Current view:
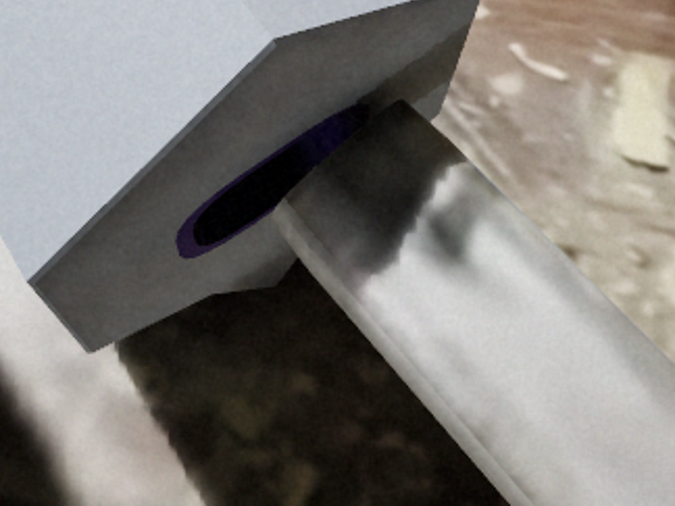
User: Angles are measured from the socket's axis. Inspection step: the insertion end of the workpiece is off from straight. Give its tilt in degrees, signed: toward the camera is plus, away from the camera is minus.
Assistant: 8°
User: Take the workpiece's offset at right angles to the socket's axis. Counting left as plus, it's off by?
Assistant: -9 mm
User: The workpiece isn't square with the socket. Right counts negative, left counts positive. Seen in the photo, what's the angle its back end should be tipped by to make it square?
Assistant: 4°
